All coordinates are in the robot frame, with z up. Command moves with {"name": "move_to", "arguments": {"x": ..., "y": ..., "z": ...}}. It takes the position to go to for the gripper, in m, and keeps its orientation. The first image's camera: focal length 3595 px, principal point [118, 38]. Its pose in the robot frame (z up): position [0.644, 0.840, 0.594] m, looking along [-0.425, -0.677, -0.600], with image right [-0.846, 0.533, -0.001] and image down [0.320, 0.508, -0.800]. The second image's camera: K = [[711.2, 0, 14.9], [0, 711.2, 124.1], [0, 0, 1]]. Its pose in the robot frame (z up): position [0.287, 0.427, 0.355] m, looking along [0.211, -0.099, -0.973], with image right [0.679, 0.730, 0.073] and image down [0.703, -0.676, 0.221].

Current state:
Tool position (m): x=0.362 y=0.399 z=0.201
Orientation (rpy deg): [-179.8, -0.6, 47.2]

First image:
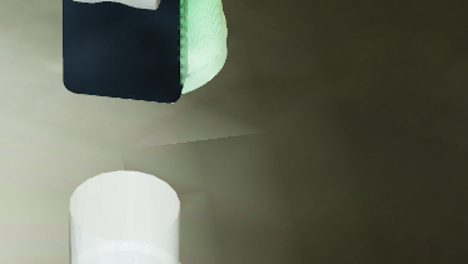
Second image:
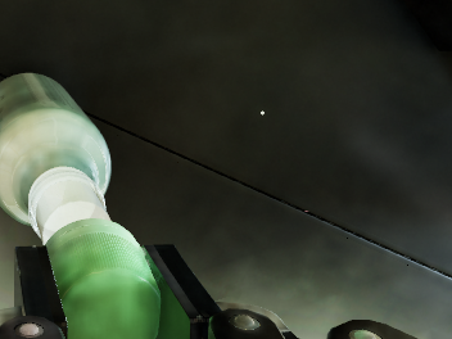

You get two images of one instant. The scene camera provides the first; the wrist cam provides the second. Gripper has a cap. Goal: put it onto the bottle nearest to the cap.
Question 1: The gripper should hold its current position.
{"name": "move_to", "arguments": {"x": 0.362, "y": 0.399, "z": 0.201}}

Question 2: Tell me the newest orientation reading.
[-179.8, -0.6, 47.2]

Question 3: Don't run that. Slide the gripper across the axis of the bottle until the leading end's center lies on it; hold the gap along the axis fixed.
{"name": "move_to", "arguments": {"x": 0.368, "y": 0.397, "z": 0.201}}
